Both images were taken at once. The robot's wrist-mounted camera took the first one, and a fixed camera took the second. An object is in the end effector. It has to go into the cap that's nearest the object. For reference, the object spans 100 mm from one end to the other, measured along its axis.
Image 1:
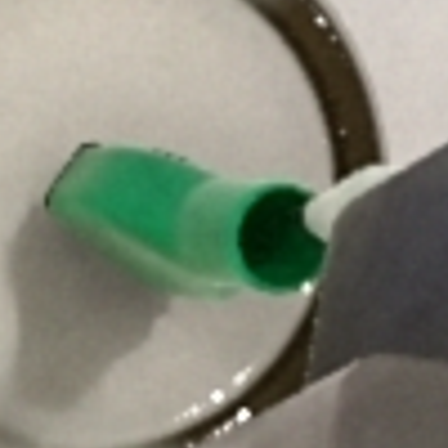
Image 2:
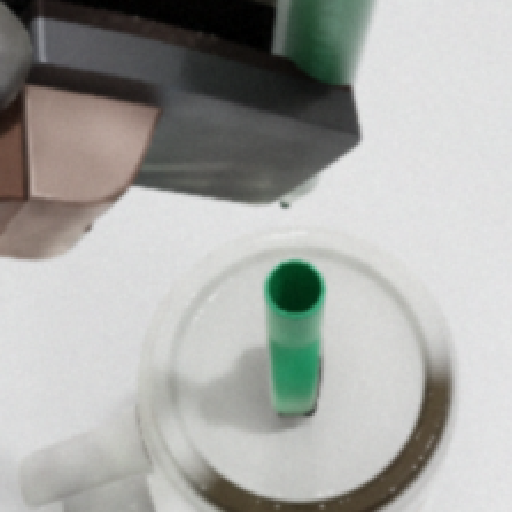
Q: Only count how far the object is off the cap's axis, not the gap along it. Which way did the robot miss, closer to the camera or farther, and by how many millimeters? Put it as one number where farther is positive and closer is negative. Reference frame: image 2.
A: +7 mm

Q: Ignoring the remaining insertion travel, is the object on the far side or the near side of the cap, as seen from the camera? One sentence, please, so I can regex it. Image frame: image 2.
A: It is on the far side.

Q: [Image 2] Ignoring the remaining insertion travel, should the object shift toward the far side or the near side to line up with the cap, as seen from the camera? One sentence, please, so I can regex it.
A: It should shift toward the near side.

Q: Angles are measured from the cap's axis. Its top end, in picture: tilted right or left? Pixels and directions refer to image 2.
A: right

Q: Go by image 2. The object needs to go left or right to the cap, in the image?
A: Right

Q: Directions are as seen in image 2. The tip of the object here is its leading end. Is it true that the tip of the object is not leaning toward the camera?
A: Yes

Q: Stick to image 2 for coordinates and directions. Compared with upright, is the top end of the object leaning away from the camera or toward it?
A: toward

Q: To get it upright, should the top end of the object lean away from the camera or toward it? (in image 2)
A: away
